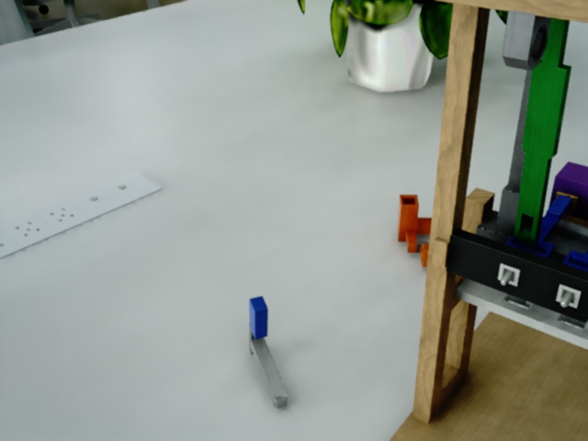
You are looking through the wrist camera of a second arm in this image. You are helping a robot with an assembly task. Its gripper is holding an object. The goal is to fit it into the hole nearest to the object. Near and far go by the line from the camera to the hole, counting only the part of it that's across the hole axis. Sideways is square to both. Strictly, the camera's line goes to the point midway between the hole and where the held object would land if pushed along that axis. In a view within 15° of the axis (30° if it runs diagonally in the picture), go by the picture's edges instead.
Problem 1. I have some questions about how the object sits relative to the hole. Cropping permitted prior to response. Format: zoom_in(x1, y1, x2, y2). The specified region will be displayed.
zoom_in(468, 160, 588, 280)
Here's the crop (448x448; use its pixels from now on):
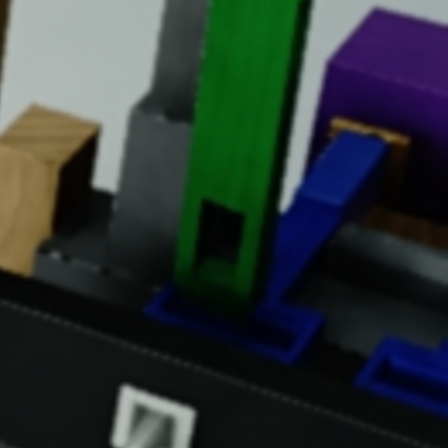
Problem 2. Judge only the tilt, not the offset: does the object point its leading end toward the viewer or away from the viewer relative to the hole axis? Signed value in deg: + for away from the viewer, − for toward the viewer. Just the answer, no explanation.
5.4
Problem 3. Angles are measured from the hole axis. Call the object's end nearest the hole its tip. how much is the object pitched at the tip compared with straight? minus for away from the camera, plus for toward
-5.4°
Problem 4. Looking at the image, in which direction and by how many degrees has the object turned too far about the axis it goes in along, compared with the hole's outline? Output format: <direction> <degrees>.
clockwise 7.4
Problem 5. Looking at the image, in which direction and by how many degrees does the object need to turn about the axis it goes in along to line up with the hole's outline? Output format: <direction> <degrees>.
counterclockwise 7.4
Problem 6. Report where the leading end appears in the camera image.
[216, 310]
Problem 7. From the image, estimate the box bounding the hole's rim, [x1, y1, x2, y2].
[162, 286, 302, 348]
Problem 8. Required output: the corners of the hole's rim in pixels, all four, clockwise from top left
[181, 286], [302, 325], [285, 348], [162, 308]
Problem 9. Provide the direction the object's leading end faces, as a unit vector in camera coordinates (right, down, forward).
[0.09, 0.80, 0.59]
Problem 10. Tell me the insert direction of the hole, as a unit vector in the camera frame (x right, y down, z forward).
[0.02, 0.85, 0.53]
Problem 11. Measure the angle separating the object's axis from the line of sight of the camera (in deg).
52.2
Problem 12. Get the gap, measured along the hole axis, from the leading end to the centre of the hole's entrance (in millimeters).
0.9
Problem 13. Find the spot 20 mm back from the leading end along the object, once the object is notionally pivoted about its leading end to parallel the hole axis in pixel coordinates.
[238, 191]
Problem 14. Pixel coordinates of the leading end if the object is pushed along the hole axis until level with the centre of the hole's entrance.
[215, 315]
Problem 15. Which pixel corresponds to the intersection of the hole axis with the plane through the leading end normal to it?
[233, 311]
